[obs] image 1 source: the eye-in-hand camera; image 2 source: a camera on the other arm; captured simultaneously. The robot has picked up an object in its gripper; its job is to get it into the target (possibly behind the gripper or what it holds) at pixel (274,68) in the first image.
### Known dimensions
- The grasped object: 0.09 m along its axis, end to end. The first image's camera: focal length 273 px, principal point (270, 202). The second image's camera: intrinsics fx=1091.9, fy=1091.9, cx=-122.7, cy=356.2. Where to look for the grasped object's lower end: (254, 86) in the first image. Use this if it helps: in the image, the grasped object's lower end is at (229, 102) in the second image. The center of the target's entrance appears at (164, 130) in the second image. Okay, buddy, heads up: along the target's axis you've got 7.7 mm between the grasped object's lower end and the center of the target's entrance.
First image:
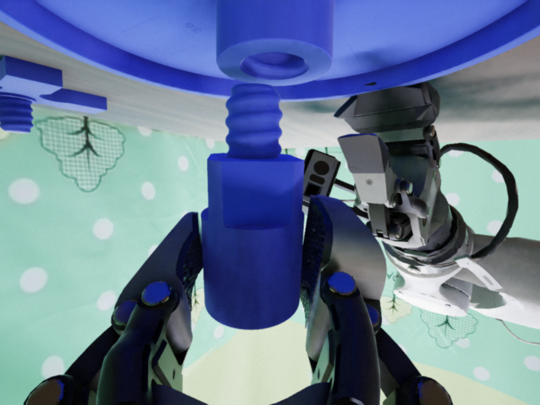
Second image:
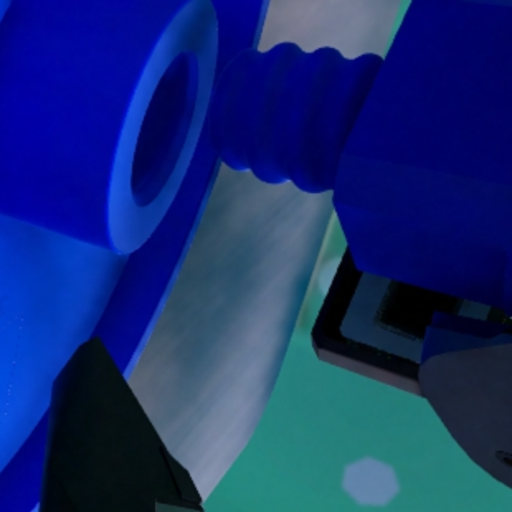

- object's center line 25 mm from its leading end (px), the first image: (253, 153)
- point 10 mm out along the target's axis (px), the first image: (274, 95)
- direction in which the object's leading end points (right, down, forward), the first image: [0.02, -0.97, -0.25]
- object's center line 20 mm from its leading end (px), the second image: (351, 125)
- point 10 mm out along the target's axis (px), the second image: (223, 146)
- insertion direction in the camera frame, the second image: [-0.83, -0.34, 0.45]
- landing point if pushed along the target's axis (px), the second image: (184, 91)
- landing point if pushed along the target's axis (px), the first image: (254, 65)
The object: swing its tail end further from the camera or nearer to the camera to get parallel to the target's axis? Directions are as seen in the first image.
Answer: nearer
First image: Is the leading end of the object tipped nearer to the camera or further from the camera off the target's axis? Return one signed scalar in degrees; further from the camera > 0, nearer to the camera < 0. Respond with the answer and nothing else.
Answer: -9
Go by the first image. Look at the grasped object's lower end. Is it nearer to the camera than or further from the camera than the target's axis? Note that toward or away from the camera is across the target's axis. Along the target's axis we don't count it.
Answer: nearer
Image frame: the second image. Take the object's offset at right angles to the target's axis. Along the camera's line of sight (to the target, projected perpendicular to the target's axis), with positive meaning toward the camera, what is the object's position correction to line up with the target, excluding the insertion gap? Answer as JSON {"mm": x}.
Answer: {"mm": 4.0}
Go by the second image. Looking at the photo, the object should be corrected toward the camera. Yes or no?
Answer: Yes
